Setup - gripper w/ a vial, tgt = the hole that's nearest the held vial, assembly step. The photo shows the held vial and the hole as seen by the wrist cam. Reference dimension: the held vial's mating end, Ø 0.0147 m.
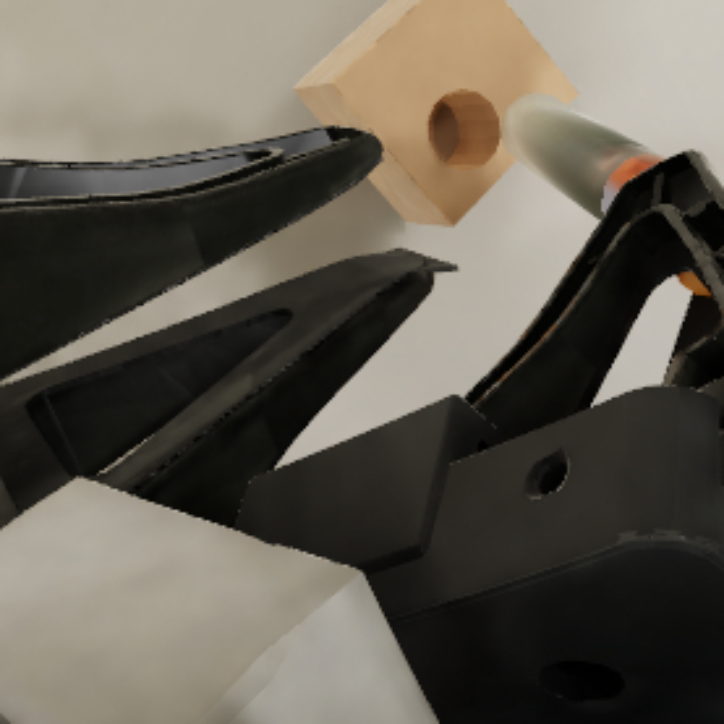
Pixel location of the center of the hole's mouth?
(464, 129)
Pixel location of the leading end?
(533, 127)
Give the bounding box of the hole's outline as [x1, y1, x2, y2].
[427, 89, 500, 170]
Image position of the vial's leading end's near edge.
(498, 128)
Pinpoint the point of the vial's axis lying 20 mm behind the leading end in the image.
(569, 150)
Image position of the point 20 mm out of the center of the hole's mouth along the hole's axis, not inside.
(506, 127)
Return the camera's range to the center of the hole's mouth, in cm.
27.6 cm
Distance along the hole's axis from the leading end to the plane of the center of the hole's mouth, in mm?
32.3 mm
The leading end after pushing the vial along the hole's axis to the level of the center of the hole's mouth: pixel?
(463, 132)
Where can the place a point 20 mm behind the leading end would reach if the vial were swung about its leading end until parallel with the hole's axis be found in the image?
(585, 124)
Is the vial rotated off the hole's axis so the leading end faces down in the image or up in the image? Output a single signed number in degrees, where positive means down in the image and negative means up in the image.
-13
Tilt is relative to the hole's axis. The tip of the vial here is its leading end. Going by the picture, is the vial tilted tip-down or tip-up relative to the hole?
tip-up
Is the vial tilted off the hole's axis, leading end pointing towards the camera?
no
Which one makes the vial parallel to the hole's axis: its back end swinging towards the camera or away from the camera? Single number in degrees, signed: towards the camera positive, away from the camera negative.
-10
